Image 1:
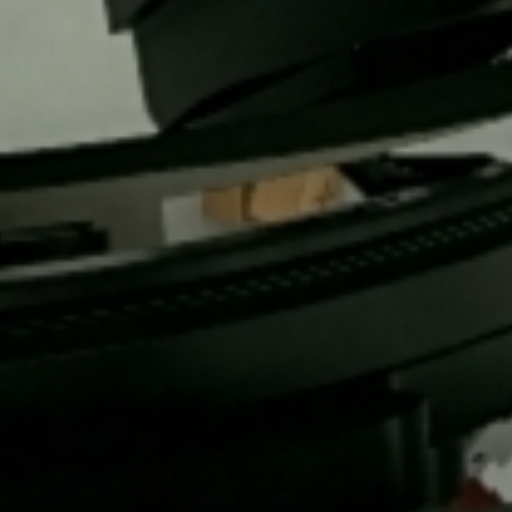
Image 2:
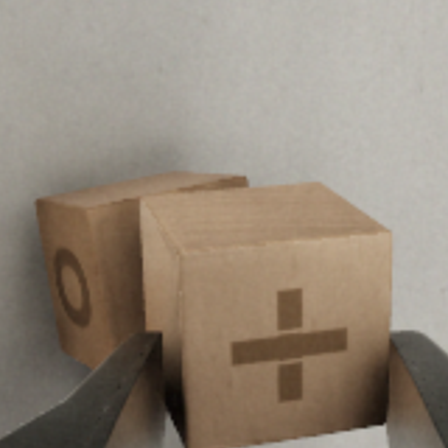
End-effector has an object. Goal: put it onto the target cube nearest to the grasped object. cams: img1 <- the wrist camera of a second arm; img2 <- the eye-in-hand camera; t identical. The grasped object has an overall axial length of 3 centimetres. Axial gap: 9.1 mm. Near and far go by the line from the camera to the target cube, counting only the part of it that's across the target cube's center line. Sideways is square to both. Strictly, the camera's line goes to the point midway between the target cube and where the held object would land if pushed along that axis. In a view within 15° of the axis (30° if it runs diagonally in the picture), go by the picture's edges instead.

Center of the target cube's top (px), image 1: (263, 186)
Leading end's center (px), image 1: (275, 179)
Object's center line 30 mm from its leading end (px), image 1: (323, 197)
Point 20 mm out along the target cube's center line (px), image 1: (291, 190)
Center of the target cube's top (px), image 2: (184, 278)
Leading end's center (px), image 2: (234, 276)
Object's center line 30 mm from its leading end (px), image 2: (290, 346)
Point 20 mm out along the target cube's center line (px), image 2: (241, 294)
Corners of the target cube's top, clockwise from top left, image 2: (85, 207), (249, 173), (274, 342), (117, 387)
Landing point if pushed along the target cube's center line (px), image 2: (208, 270)
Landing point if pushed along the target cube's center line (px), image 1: (263, 177)

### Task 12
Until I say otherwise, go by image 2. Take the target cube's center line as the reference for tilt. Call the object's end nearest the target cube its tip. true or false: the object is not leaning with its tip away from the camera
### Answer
false

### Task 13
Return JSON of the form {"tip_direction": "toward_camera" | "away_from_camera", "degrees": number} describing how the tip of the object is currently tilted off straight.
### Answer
{"tip_direction": "away_from_camera", "degrees": 9.5}

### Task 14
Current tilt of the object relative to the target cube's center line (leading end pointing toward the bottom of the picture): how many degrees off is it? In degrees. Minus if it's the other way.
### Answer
-14.3

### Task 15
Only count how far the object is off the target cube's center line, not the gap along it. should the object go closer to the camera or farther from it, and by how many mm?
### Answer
closer to the camera, 4 mm

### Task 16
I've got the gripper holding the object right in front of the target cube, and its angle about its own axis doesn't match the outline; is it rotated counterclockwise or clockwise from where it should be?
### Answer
It's rotated 3.9° clockwise from where it should be.

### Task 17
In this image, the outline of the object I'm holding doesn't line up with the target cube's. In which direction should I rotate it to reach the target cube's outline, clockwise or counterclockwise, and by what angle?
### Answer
Counterclockwise, 3.9°.

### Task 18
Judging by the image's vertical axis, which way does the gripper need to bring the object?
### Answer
Down

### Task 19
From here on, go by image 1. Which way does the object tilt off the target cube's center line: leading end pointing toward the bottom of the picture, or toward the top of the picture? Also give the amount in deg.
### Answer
Up, 11.6°

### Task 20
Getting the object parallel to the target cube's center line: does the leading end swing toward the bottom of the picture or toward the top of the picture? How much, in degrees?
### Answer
Down, 11.6°
